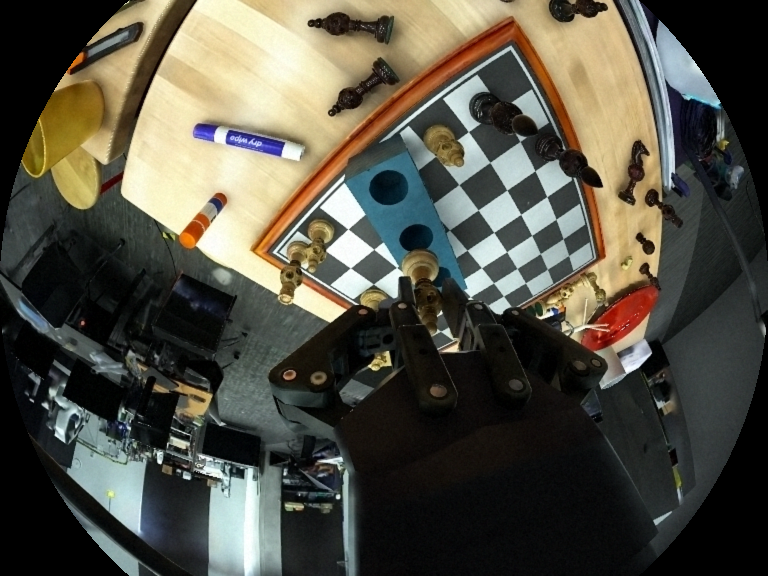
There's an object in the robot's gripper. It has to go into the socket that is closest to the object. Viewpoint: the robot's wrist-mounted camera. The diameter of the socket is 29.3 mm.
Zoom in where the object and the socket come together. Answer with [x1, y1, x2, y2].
[320, 190, 510, 380]
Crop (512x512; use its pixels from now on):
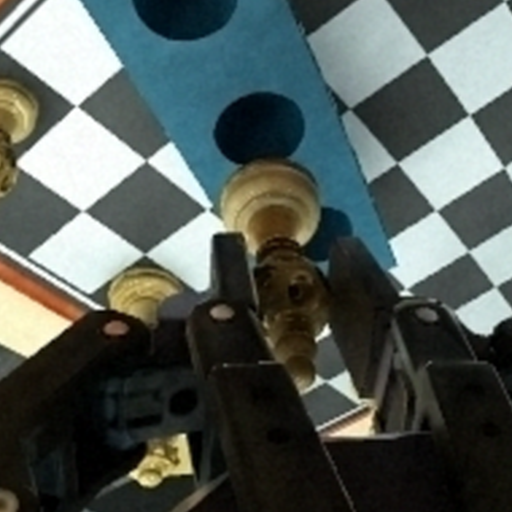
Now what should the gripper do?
Tilt the object's tail end 7.5° farther from the camera, pivoting on its leading end. Shift the object 2 mm right and 2 mm farther from the camera. Then push it straight in.
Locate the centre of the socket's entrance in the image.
(260, 131)
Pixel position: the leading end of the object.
(269, 199)
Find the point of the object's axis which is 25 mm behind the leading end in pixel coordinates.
(280, 255)
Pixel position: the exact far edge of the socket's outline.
(268, 166)
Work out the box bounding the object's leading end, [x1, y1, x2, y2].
[218, 155, 319, 240]
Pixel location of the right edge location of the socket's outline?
(305, 120)
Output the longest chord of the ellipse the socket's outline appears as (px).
92
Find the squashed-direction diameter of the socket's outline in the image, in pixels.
74
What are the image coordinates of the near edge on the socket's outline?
(251, 93)
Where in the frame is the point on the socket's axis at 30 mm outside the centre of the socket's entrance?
(274, 191)
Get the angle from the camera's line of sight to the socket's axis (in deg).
36.7
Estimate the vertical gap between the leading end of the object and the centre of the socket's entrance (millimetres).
36
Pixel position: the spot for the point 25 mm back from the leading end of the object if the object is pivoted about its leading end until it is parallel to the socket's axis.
(283, 264)
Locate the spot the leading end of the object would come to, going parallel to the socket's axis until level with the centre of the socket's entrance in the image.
(253, 126)
